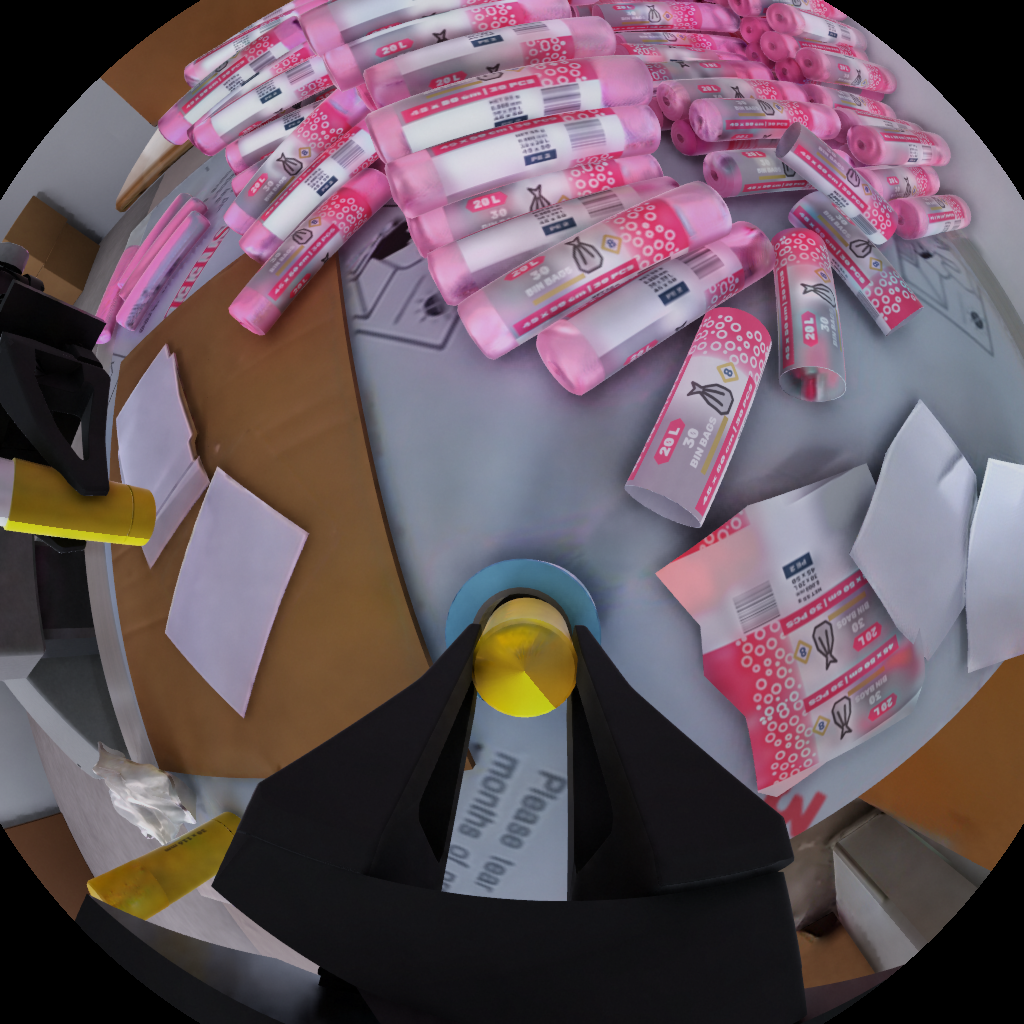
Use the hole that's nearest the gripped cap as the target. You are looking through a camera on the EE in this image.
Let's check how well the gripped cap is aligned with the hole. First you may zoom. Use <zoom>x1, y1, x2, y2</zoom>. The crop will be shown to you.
<zoom>440, 570, 630, 760</zoom>
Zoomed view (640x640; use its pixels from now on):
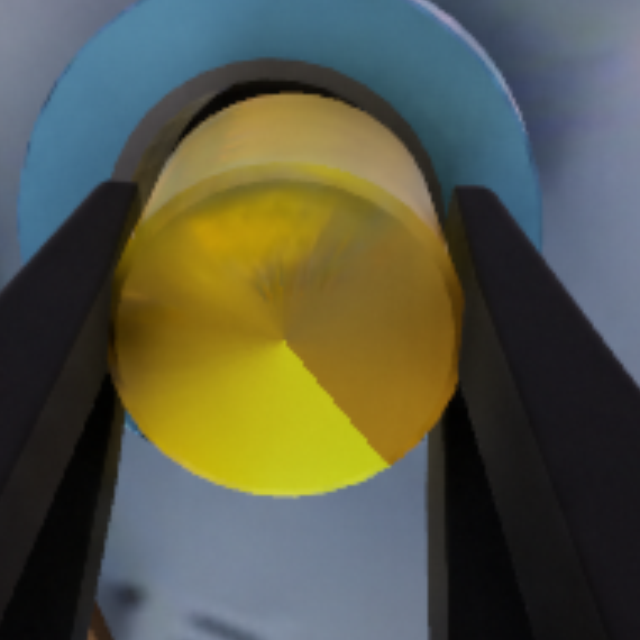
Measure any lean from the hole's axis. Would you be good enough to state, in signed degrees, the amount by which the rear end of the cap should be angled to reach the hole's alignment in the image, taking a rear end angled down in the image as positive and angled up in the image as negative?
-6°
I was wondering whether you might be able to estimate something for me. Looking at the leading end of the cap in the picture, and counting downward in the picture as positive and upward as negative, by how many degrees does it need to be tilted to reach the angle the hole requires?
+6°
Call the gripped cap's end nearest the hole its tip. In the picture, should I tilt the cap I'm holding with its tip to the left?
No
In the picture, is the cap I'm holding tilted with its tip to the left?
Yes
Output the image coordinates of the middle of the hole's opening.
(272, 229)
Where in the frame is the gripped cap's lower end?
(291, 232)
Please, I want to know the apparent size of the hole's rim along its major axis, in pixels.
301 px
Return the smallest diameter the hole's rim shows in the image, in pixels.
290 px
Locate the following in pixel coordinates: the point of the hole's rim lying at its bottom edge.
(272, 374)
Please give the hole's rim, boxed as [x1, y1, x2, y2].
[125, 80, 423, 373]
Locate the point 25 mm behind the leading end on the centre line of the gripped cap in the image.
(285, 322)
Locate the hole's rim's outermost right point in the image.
(425, 231)
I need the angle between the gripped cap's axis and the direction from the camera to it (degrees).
16°
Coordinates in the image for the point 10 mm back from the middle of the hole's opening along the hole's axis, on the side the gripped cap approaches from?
(255, 248)
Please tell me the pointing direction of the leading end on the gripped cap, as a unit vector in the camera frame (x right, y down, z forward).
[0.05, 0.04, 1.00]
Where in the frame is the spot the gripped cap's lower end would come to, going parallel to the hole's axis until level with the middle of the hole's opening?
(294, 228)
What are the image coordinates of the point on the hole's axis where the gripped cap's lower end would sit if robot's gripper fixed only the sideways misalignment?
(268, 233)
